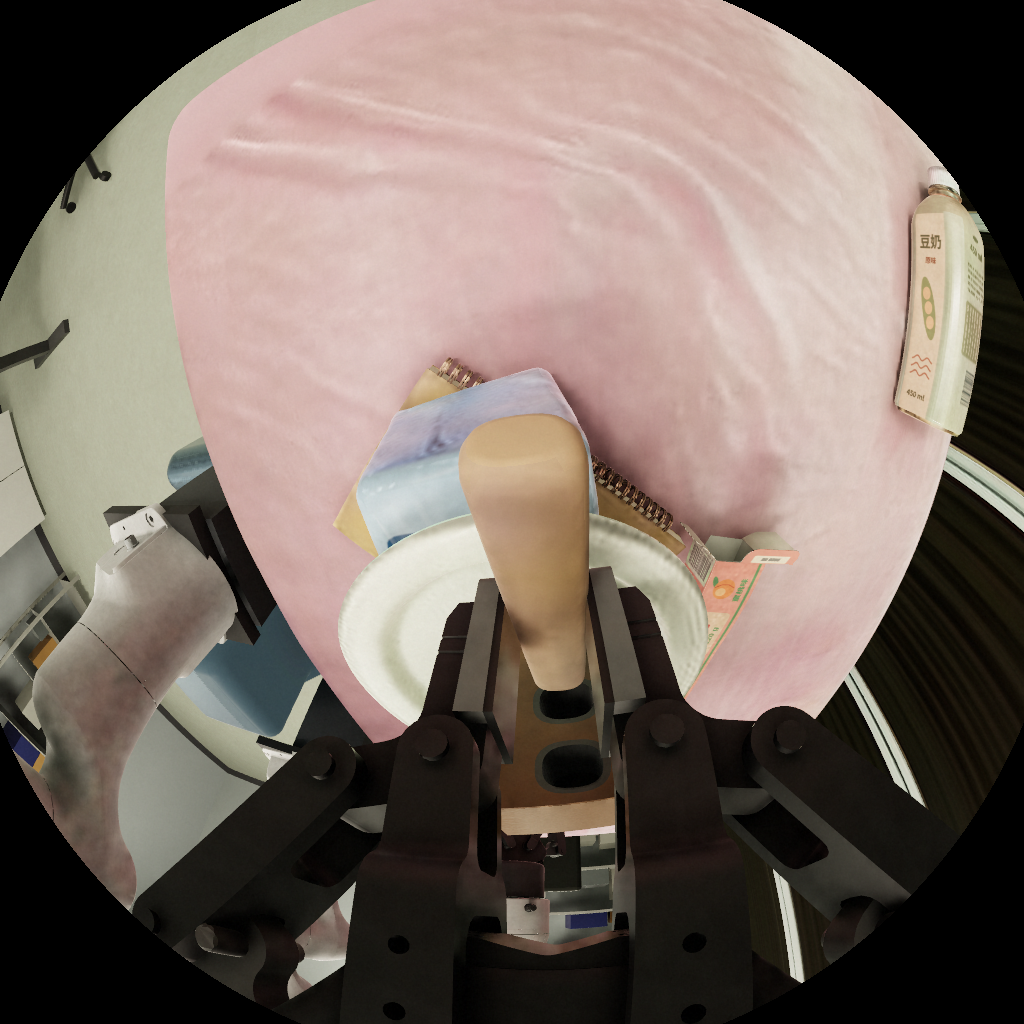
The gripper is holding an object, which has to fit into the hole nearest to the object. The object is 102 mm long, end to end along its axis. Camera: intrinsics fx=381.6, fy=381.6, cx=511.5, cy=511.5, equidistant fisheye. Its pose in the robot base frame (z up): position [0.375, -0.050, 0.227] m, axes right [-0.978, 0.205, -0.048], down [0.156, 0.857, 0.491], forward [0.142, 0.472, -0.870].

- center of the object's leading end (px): (559, 673)
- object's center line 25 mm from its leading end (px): (555, 650)
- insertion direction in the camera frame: [0.21, 0.86, 0.47]
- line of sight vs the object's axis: 17°
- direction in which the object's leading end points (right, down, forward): [0.15, 0.65, 0.74]
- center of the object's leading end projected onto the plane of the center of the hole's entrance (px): (565, 705)
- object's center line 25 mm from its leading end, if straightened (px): (549, 626)

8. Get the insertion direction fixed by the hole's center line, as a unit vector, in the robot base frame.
[0.00, 1.00, 0.00]

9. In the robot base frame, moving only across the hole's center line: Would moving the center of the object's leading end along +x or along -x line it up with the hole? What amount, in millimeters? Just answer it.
0.3 mm -x

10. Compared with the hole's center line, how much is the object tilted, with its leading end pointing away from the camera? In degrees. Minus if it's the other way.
20

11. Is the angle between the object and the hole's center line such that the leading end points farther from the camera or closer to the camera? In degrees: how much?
20° farther

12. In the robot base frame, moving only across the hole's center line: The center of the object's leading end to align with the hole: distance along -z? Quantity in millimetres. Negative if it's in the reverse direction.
2.3

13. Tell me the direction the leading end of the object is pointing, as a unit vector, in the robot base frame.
[0.06, 0.94, -0.34]

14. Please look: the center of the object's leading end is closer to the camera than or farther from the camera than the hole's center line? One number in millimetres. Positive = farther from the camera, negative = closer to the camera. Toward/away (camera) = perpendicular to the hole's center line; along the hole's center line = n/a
-2.2

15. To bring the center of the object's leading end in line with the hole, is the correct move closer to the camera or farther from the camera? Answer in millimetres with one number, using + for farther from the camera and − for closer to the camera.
2.2
